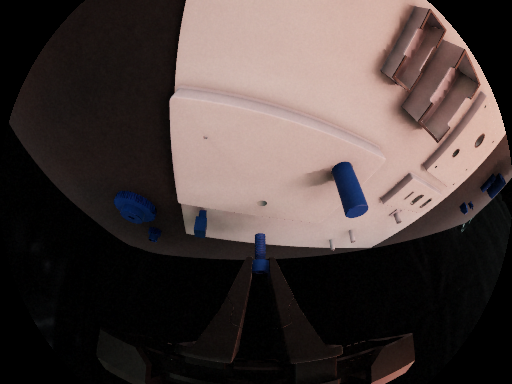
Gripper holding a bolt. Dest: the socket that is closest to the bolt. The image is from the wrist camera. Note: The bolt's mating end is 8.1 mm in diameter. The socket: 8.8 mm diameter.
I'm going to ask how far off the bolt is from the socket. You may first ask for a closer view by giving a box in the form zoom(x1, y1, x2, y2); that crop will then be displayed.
zoom(190, 170, 310, 290)
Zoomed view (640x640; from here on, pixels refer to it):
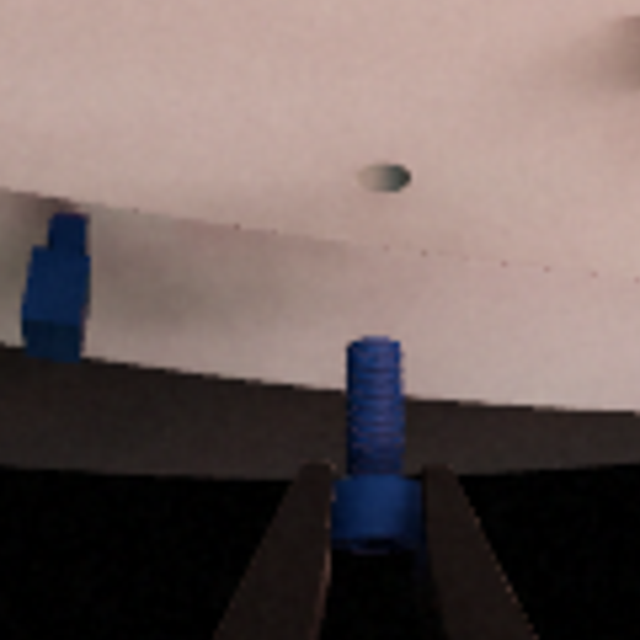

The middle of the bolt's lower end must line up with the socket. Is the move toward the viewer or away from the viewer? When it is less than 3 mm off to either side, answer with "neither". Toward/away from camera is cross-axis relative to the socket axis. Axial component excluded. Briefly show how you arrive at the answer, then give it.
Leading end at [374, 348], socket at [383, 179]
Gap along the axis ≈ 32.1 mm
Pushed straight in, it lands at [373, 160]
Its miss has a component of 18.9 px toward the viewer
Scale that way ≈ 3.41 px/mm
Offset = 18.9 / 3.41 = 5.5 mm
So: away

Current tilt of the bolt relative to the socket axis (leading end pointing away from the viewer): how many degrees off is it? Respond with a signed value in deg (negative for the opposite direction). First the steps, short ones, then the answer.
If it were straight, the bolt would be seen about 67° from end-on
It's seen about 67° from end-on
Its back end leans 67 - 67 = 0°
So: 0
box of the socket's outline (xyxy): [356, 163, 410, 193]
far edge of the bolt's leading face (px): [374, 358]
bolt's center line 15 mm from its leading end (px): [374, 448]
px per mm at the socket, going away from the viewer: 3.3
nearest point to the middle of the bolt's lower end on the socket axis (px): [385, 362]
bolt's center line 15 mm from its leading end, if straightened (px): [375, 449]
